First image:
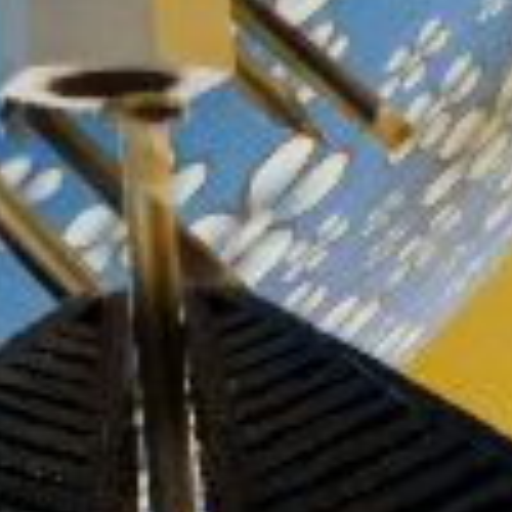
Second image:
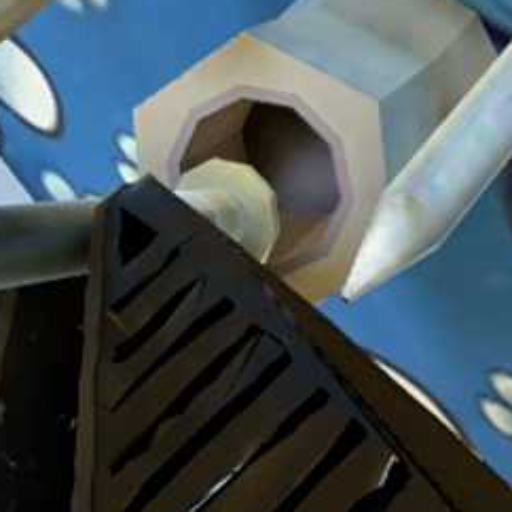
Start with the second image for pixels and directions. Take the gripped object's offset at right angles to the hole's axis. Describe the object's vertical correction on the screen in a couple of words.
Move it up
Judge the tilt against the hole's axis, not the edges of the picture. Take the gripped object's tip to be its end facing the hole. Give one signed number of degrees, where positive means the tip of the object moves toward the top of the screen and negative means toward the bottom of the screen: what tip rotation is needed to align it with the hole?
9
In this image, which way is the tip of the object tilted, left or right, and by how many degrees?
Right, 5 degrees
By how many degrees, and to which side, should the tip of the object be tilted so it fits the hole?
5° to the left
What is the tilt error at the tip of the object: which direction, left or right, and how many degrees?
Right, 5°
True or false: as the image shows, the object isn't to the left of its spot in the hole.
False
